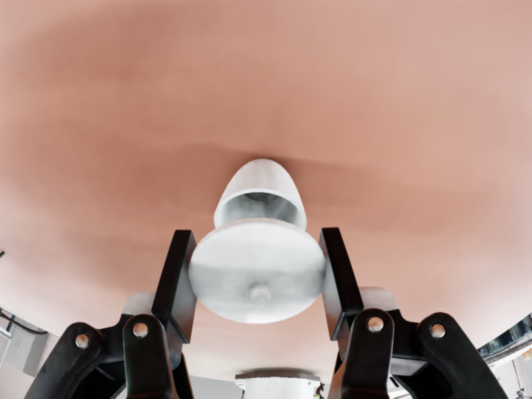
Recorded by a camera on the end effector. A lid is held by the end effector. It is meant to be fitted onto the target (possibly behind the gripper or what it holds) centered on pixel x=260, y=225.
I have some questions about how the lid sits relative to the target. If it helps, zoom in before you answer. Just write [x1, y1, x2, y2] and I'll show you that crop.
[170, 130, 410, 370]
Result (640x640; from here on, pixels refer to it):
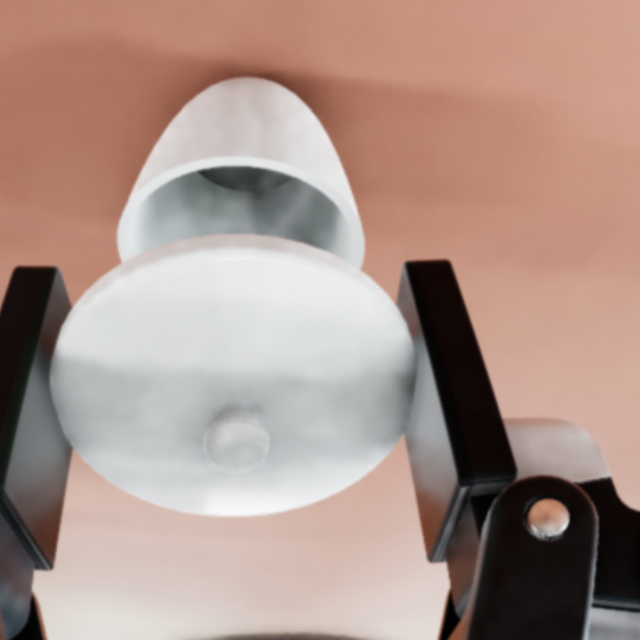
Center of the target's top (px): [240, 254]
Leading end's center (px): [234, 386]
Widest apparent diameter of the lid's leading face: 359 px
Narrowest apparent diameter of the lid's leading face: 265 px
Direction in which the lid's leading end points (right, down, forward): [-0.04, -0.45, 0.89]
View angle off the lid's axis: 43.2 degrees
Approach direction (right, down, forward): [0.03, -0.65, 0.76]
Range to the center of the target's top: 12.0 cm
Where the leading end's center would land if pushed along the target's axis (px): [243, 239]
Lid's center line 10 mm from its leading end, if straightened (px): [231, 449]
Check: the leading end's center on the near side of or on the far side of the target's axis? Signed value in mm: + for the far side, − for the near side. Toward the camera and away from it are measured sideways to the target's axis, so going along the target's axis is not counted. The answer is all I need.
-3.7
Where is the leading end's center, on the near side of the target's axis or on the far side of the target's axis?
Near side
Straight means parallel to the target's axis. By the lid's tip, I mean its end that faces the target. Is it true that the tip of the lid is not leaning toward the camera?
Yes
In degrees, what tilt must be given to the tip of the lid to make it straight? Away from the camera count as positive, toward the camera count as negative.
-14.5°
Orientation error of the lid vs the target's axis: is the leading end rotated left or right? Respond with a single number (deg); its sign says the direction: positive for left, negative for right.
3.4
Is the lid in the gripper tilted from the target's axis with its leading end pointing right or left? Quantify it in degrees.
Left, 3.4 degrees
